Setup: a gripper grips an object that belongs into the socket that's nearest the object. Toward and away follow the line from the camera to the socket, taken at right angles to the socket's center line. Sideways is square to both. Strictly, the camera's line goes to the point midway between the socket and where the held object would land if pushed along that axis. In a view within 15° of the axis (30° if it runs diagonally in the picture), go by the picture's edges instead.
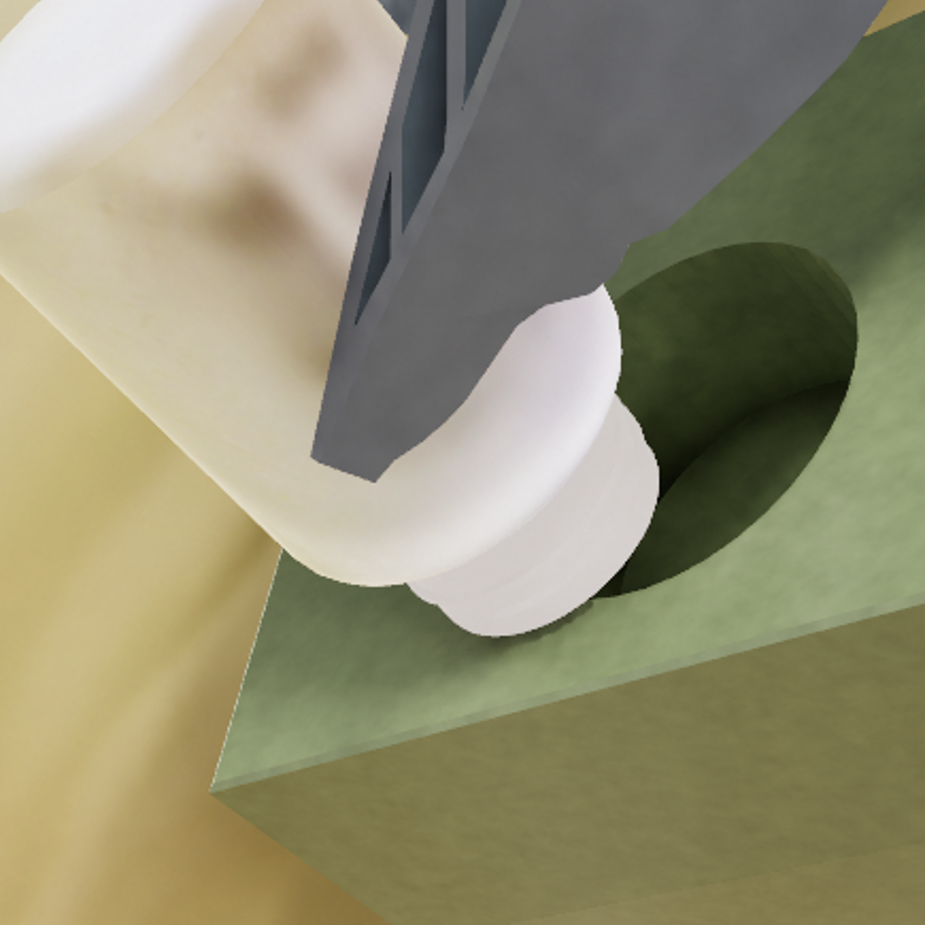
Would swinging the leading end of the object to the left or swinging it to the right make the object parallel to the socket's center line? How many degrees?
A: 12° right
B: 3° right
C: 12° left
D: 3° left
B
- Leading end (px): (546, 528)
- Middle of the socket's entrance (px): (665, 413)
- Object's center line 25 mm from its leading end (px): (369, 332)
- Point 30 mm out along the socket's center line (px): (445, 180)
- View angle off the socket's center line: 54°

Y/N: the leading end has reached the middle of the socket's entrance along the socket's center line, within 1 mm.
Yes
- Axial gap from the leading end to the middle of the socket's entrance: 0.8 mm
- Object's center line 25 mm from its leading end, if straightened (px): (355, 346)
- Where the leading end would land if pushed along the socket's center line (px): (552, 533)
